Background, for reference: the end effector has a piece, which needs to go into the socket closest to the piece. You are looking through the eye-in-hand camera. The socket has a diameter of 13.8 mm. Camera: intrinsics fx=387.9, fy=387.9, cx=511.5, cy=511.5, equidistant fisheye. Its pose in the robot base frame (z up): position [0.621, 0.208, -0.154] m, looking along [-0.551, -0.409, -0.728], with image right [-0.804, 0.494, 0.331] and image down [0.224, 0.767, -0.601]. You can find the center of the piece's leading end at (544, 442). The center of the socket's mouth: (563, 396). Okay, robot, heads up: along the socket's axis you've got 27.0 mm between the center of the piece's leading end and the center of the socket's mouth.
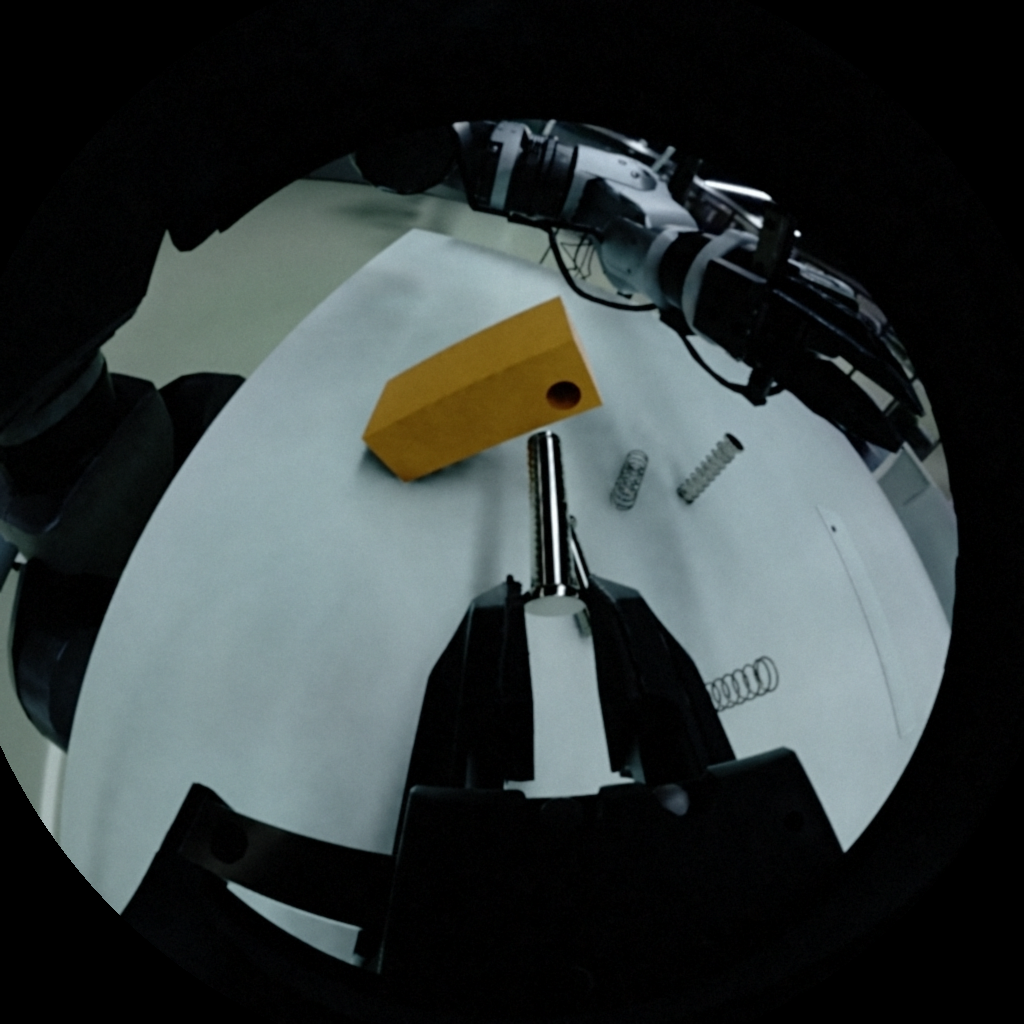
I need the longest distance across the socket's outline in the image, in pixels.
35 px
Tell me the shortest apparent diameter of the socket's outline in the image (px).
29 px
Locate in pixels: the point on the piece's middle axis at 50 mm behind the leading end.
(552, 579)
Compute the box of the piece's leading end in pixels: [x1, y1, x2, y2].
[526, 429, 561, 453]
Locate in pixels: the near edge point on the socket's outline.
(562, 381)
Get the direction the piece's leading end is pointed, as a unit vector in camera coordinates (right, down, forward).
[0.00, -0.83, 0.55]
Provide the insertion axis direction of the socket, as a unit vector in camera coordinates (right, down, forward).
[0.00, -0.77, 0.64]
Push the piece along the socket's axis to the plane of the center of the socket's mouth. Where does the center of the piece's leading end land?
(539, 398)
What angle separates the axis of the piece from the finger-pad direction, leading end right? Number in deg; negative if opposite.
+0.5
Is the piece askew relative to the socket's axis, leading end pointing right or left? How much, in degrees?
Right, 1.0°
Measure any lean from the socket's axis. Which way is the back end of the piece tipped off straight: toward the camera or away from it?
The back end is tipped away from the camera.
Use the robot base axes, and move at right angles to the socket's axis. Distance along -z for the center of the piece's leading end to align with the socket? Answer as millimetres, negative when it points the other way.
-4.3
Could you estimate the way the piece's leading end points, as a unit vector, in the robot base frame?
[-0.49, -0.87, 0.10]
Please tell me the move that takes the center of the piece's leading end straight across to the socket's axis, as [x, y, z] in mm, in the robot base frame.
[-7.1, 4.4, 4.3]
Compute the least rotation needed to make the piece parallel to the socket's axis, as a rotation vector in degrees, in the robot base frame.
[5, -3, -2]
